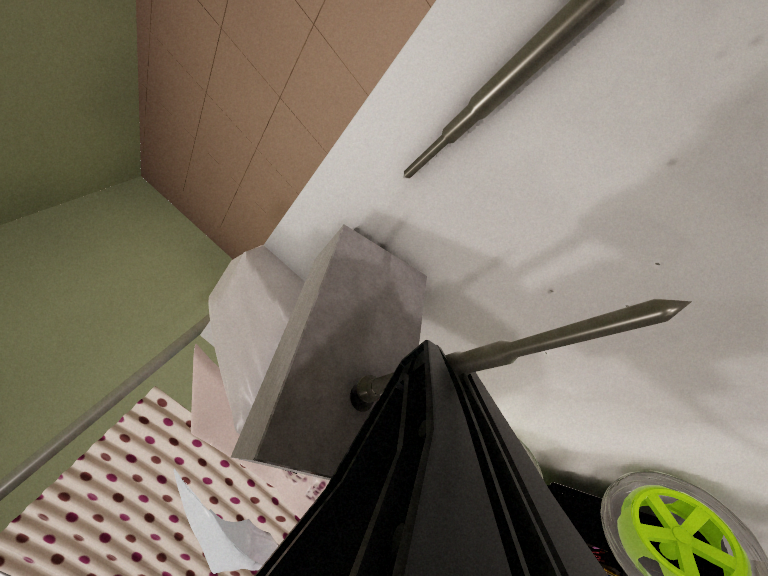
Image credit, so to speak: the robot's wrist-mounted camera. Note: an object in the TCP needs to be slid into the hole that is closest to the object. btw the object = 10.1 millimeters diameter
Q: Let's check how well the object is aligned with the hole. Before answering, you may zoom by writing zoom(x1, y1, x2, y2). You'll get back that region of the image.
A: zoom(330, 340, 430, 440)
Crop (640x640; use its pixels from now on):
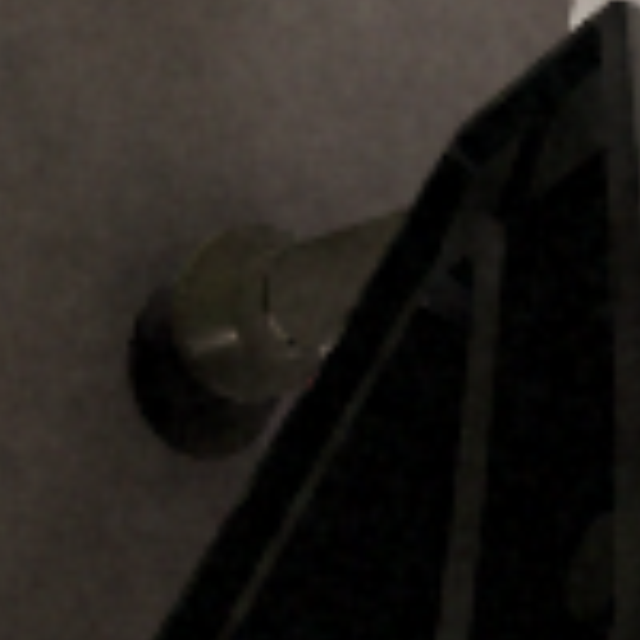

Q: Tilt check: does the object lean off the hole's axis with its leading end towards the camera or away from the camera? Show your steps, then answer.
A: Leading end at (244, 313)
10 mm back along its center line: (309, 296)
If it were straight, that would be at (334, 288)
The difference has a component of 24.8 px towards the camera
At about 14.12 px/mm, that's 24.8 / 14.12 = 1.8 mm
Its tail end leans asin(1.8 / 10) = 10° that way, so its leading end points away from the camera
So: away

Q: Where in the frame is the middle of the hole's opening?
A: (208, 362)

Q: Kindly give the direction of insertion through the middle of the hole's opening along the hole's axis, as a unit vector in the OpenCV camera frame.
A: [-0.56, 0.40, 0.72]

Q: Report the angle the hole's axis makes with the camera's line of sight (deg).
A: 31°

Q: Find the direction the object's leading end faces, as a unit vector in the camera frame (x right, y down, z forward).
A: [-0.42, 0.39, 0.82]

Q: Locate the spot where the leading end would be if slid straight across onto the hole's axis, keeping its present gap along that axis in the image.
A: (253, 351)

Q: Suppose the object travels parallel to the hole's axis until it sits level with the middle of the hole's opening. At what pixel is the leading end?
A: (200, 326)
